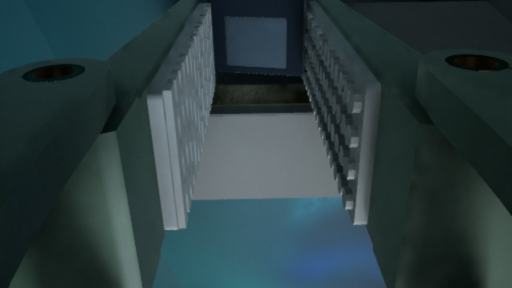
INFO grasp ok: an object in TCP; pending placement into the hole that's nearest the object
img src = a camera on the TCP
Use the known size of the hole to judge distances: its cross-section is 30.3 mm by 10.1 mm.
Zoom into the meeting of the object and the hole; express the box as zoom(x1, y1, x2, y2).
zoom(120, 0, 340, 220)
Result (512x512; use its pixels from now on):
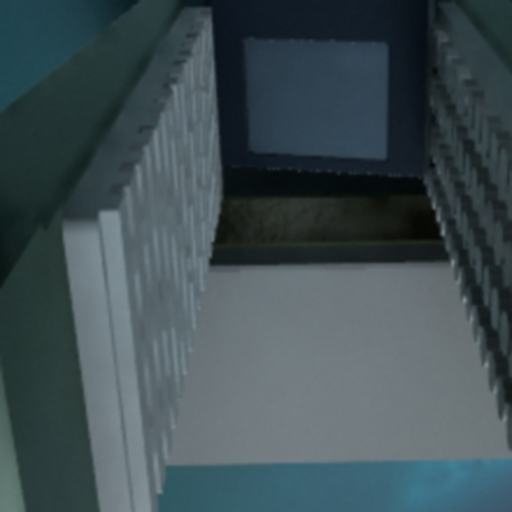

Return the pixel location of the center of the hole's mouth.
(327, 219)

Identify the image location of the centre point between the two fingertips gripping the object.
(321, 106)

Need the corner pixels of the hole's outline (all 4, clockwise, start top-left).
(203, 199), (448, 195), (458, 239), (198, 244)

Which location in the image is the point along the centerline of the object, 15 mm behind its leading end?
(319, 32)

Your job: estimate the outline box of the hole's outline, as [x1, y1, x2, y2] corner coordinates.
[198, 195, 458, 244]

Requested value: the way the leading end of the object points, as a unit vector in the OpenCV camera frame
[0.02, 0.90, 0.44]

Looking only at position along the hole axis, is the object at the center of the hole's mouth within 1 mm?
no

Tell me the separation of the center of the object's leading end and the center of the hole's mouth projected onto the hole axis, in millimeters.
7.4 mm

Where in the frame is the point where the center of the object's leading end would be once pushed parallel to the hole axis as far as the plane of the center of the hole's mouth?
(321, 220)

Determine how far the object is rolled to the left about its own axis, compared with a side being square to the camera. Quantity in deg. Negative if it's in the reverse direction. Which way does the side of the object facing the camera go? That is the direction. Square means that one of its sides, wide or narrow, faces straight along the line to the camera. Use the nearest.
+14

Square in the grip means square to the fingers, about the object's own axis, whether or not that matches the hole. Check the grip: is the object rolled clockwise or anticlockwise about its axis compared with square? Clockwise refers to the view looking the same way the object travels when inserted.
clockwise

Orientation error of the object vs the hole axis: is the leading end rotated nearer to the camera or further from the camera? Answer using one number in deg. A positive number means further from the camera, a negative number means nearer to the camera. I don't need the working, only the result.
-11

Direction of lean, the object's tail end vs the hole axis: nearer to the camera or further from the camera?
further

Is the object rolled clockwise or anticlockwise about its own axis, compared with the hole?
clockwise
